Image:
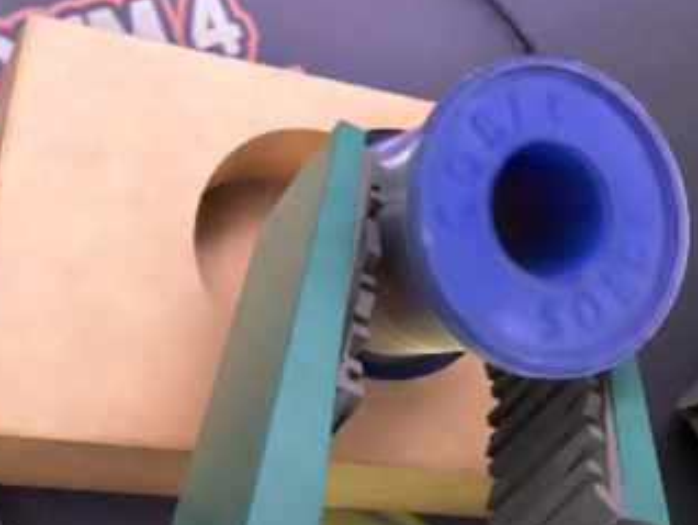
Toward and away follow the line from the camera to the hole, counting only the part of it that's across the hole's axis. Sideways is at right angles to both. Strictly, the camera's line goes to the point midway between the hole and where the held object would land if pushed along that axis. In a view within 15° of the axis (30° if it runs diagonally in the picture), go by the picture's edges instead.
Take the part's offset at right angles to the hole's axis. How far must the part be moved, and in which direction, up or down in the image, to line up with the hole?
9.1 mm up
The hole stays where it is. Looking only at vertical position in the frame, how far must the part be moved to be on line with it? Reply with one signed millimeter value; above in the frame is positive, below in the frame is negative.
+9.1 mm
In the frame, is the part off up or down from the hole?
down
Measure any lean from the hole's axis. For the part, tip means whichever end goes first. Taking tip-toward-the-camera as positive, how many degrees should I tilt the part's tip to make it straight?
11 degrees
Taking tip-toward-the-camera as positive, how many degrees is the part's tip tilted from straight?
-11 degrees
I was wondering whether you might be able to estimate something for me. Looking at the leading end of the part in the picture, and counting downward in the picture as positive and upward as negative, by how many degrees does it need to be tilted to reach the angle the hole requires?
+9°
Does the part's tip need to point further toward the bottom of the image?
Yes
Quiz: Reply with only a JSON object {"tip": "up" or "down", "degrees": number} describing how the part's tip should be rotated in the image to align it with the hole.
{"tip": "down", "degrees": 9}
